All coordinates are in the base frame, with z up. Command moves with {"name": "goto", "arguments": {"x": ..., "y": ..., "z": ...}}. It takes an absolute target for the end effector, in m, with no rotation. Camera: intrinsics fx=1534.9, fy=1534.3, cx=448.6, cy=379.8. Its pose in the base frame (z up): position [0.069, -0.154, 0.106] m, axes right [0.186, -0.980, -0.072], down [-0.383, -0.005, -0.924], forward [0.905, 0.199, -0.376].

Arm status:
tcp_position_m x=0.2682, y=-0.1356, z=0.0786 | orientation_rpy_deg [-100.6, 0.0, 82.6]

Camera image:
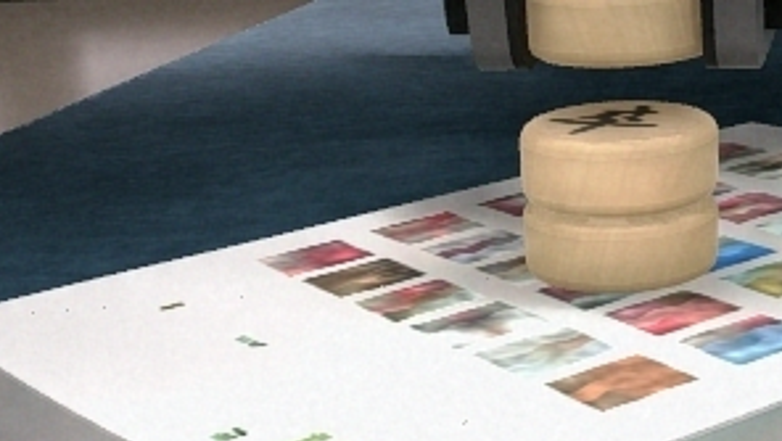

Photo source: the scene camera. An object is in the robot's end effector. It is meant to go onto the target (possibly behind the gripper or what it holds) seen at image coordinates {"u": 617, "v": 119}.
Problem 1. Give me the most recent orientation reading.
[-100.6, 0.0, 82.6]

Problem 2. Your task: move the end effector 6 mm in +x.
{"name": "goto", "arguments": {"x": 0.2742, "y": -0.1356, "z": 0.0786}}
